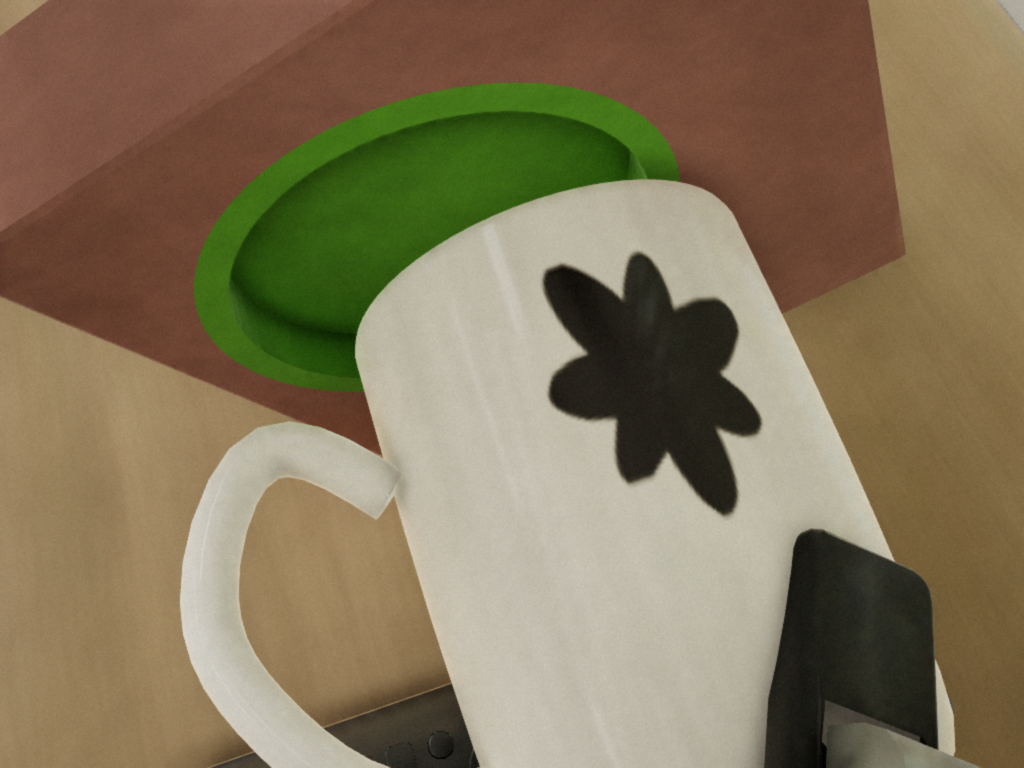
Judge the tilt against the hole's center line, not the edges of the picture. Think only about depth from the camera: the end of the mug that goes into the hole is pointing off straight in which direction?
Toward the camera
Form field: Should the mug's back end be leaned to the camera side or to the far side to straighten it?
The back end should be leaned 5° to the camera side.
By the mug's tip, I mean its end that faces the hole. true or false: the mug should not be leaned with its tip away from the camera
false
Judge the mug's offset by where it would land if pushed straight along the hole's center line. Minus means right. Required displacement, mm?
14 mm
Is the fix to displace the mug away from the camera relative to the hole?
No
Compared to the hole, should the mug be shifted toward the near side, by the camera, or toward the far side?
Toward the near side, 11 mm.
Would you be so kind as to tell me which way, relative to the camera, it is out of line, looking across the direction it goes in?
Away from the camera
